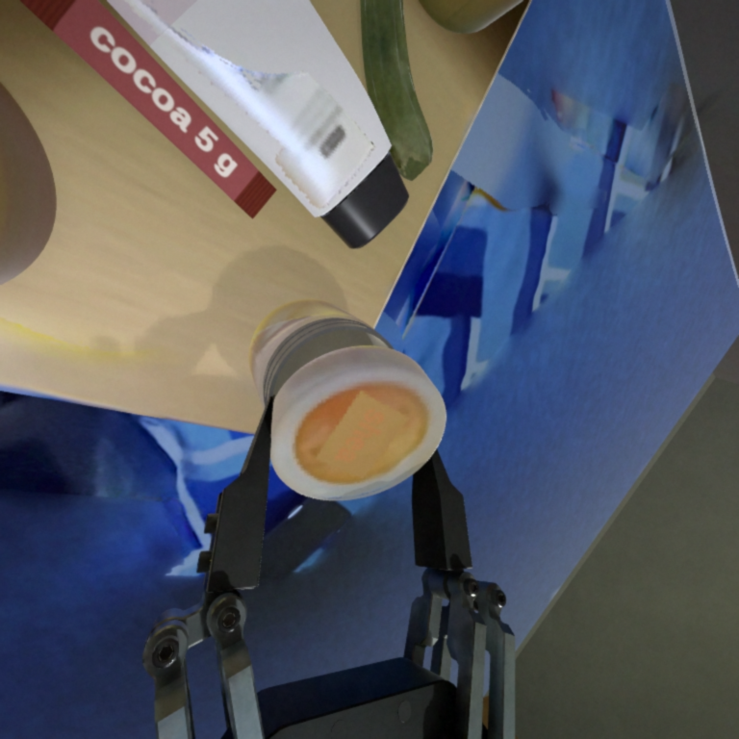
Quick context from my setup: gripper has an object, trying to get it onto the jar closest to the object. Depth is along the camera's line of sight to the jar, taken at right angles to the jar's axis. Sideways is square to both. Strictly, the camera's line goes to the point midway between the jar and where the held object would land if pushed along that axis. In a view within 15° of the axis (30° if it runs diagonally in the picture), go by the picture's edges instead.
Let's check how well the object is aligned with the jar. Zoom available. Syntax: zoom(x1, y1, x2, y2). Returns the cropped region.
zoom(220, 230, 480, 490)
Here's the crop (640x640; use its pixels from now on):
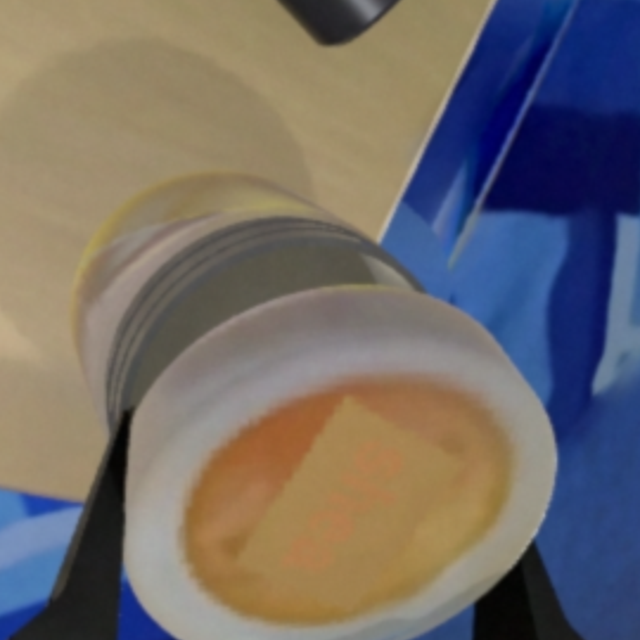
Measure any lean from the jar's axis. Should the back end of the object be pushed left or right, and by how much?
Right, 14°
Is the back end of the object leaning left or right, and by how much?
Left, 14°
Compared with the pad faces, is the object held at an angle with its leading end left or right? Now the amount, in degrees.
0 degrees
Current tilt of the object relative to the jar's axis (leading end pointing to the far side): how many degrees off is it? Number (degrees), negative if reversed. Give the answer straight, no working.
-3
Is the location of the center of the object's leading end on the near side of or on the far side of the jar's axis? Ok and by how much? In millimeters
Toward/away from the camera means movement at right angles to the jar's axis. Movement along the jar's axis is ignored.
Far side, 6.5 mm
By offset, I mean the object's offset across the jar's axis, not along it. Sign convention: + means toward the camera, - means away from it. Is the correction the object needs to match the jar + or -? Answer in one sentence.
The correction is +.
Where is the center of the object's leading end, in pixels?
(331, 461)
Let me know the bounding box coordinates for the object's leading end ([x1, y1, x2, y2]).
[119, 283, 518, 597]
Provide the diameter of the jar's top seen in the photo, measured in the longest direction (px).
354 px
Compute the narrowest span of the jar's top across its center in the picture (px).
291 px
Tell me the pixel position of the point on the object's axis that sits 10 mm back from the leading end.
(345, 502)
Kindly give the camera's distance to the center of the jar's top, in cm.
13.9 cm
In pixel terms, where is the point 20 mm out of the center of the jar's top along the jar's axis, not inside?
(345, 462)
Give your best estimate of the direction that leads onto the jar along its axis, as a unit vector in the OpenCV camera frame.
[-0.43, -0.37, 0.82]
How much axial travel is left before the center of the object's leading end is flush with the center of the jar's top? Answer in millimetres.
9.5 mm
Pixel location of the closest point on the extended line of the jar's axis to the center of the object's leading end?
(319, 431)
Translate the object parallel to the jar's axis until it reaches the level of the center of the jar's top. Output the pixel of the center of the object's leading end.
(310, 435)
